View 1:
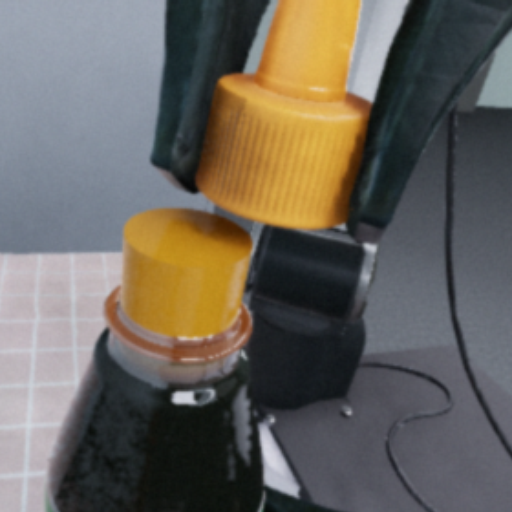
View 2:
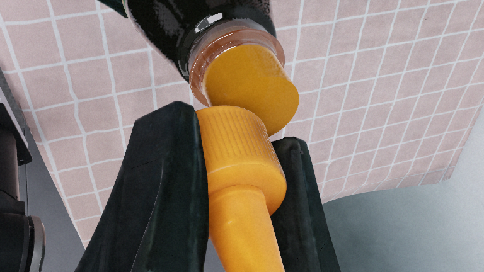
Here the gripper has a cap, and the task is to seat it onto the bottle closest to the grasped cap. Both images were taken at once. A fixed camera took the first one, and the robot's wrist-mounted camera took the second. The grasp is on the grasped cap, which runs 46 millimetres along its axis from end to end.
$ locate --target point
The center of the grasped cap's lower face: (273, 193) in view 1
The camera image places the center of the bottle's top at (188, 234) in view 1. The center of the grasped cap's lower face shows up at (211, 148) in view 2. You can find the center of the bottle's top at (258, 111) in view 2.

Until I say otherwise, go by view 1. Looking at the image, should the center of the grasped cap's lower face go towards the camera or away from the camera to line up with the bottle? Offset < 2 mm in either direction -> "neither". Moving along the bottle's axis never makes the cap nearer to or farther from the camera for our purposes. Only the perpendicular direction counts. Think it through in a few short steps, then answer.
View 1: leading end at (273, 193), bottle at (188, 234)
View 2: leading end at (211, 148), bottle at (258, 111)
Let g be the gap along the axis, d the offset away from view 1's camera, and s the offset to the right in view 1
s ≈ 15.1 mm
In view 1 it looks 10.2 mm out along the axis: 0.89 g + 0.45 d - 0.04 s = 10.2
In view 2 it looks -16.2 mm across the axis (right is positive): -0.68 d - 0.73 s = -16.2
Solving: g = 8.3 mm, d = 7.6 mm
Final answer: towards
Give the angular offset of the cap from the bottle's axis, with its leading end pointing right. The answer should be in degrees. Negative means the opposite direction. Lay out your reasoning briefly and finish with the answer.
Leading end at (273, 193)
30 mm back along its center line: (313, 32)
If it were straight, that would be at (308, 31)
The difference has a component of 5.6 px right
At about 5.92 px/mm, that's 5.6 / 5.92 = 0.9 mm
Its tail end leans asin(0.9 / 30) = 2° that way, so its leading end points left
Final answer: -2
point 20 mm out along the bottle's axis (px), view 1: (201, 134)
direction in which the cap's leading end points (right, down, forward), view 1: [-0.14, 0.86, 0.49]
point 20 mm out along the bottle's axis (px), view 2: (284, 161)
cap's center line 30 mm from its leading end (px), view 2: (243, 238)
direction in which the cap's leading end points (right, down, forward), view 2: [-0.29, -0.69, 0.66]
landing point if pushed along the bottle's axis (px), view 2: (203, 128)
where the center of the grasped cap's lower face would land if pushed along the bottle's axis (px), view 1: (265, 230)
